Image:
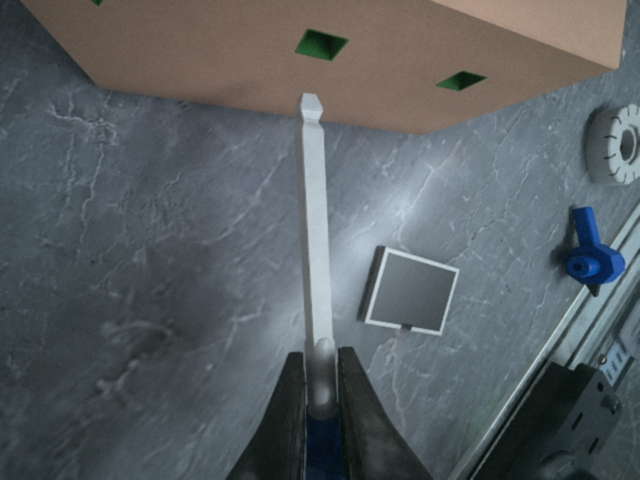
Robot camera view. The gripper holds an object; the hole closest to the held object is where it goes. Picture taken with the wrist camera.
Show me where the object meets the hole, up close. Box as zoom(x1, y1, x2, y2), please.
zoom(180, 0, 410, 230)
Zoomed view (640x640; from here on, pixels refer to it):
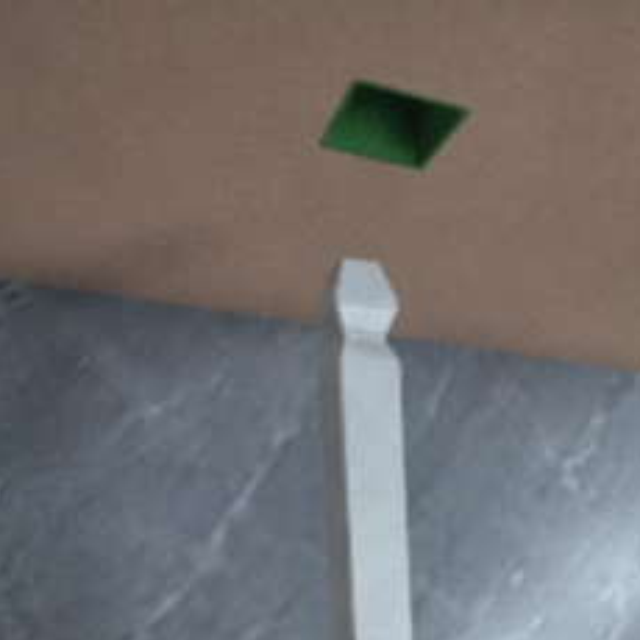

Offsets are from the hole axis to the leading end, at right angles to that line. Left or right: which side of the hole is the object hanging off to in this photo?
left

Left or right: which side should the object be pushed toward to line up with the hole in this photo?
right

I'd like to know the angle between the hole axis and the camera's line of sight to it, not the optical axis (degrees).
61 degrees

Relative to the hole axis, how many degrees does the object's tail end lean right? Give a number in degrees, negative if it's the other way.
4

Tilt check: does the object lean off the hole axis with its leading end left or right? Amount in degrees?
Left, 4 degrees

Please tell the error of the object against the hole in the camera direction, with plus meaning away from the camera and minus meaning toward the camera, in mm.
+4.8 mm

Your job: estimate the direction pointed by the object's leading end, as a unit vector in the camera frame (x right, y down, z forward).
[-0.05, -0.99, -0.10]

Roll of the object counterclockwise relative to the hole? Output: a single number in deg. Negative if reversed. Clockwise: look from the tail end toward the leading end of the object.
-1

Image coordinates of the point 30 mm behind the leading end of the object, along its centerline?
x=367, y=546

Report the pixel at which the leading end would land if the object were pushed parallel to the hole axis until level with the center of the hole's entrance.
x=354, y=153

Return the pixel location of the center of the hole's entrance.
x=391, y=128

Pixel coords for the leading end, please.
x=353, y=266

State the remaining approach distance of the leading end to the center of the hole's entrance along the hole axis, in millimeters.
11.5 mm

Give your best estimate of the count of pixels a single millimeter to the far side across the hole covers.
5.8
